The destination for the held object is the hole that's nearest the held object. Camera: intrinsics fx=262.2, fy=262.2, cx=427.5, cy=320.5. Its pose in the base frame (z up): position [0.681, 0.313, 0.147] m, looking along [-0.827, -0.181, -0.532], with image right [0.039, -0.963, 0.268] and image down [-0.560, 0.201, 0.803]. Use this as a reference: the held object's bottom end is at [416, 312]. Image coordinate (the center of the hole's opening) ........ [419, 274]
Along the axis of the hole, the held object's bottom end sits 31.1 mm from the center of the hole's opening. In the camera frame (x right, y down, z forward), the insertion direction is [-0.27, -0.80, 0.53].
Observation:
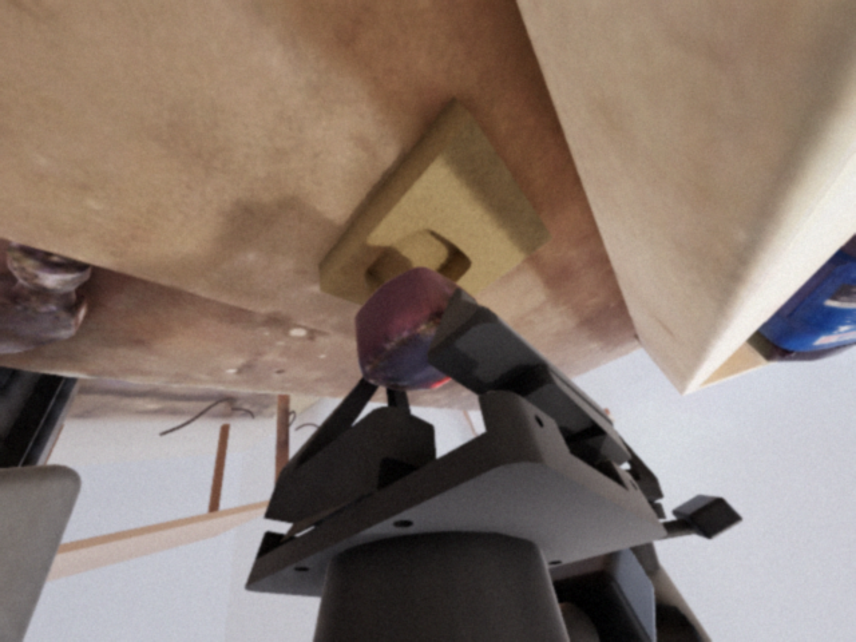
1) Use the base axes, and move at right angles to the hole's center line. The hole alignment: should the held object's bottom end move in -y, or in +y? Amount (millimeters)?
-y, 10 mm

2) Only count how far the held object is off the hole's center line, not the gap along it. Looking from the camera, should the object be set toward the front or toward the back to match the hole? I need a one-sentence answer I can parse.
It should be set toward the back.

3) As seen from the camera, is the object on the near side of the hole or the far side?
near

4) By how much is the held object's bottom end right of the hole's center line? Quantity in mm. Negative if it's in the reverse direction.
-9

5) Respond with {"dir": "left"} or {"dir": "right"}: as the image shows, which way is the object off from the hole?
{"dir": "left"}

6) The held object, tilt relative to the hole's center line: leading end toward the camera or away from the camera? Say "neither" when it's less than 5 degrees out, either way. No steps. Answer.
Away

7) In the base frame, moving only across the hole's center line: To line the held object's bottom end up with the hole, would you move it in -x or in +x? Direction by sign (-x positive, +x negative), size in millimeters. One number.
1

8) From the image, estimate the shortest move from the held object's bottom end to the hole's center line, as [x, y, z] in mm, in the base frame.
[-1.4, -9.9, 0.0]

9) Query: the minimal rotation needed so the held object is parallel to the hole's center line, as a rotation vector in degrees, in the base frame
[1, -7, 0]

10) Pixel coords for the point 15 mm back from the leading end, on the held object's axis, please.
[423, 331]

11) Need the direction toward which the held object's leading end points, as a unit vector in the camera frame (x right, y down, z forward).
[-0.26, -0.73, 0.63]

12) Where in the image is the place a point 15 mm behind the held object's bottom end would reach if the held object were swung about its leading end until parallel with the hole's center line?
[423, 332]

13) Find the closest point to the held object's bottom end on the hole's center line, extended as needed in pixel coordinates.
[432, 310]

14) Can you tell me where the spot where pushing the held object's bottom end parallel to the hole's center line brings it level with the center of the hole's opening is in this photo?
[405, 275]
